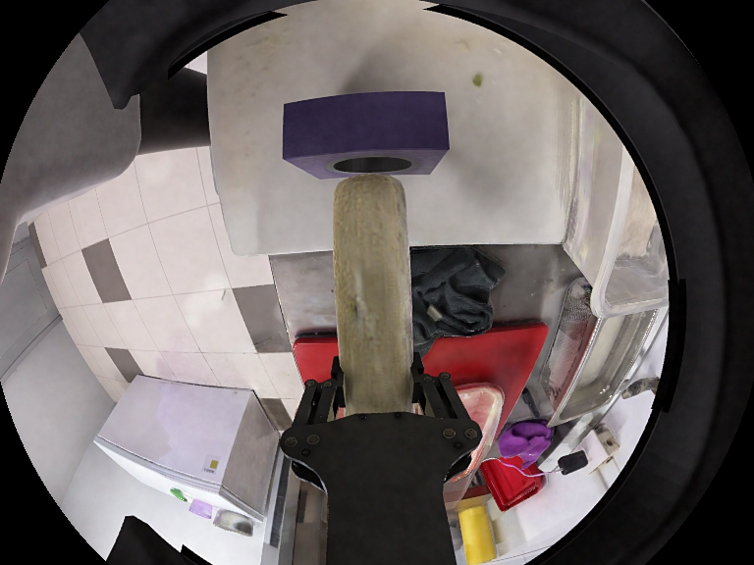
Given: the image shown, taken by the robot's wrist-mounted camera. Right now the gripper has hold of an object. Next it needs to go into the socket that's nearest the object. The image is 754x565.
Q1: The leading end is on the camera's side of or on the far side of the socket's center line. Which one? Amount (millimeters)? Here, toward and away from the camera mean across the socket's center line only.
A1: Can't tell exactly from this view: somewhere between 3.0 mm to the camera's side and 10.0 mm to the far side. I'd look again from closer, or from another side.

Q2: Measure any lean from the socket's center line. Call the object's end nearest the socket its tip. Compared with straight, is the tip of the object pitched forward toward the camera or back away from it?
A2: The tip is pitched back away from the camera.

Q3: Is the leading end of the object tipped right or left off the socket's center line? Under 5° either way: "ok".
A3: ok

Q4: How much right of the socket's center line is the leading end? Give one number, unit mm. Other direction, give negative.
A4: -2.5

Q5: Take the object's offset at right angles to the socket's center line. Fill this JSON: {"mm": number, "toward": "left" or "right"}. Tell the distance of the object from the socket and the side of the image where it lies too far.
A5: {"mm": 2.5, "toward": "left"}

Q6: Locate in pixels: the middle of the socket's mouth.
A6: (372, 165)

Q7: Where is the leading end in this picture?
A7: (369, 181)

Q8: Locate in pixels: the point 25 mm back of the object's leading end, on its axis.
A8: (370, 219)

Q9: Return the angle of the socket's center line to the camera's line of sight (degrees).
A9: 77.5

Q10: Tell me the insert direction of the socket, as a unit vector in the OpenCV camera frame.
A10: [-0.03, -0.98, -0.22]

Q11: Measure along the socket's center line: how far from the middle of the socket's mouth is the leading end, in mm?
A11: 10.4 mm

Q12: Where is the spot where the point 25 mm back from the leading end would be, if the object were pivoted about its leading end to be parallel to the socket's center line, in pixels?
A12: (370, 220)

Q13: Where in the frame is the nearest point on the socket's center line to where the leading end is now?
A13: (373, 181)

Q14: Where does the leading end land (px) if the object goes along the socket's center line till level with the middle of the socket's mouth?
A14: (368, 166)
